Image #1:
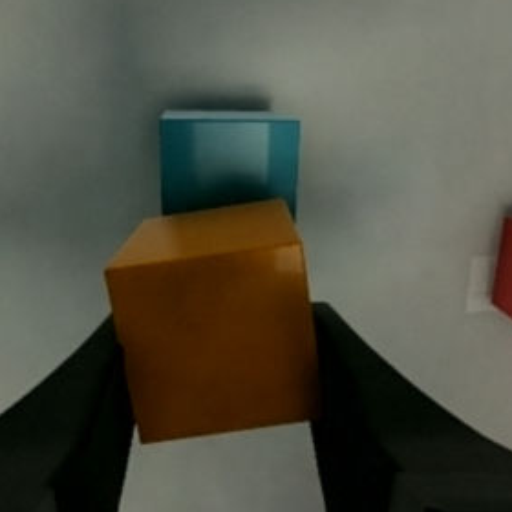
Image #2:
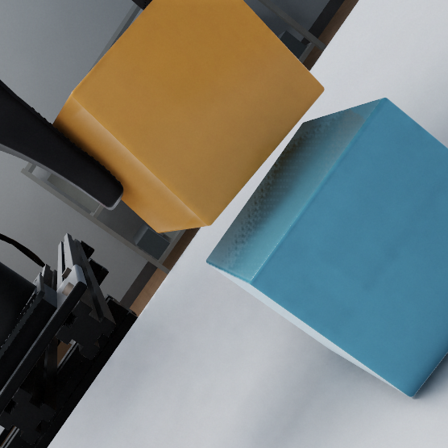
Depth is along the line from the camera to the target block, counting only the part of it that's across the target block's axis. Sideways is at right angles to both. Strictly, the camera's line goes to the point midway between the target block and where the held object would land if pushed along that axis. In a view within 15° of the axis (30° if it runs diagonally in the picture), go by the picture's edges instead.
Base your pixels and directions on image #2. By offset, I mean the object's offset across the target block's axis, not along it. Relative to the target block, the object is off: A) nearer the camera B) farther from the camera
B
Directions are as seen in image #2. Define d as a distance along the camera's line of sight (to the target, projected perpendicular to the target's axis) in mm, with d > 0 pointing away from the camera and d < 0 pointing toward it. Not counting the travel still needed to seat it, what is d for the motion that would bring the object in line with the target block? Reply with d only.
-24.1
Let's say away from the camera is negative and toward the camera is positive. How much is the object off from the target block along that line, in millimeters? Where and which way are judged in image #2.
-24.1 mm
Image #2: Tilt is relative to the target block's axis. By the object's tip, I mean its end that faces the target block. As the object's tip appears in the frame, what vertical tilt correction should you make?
Tip tilted up
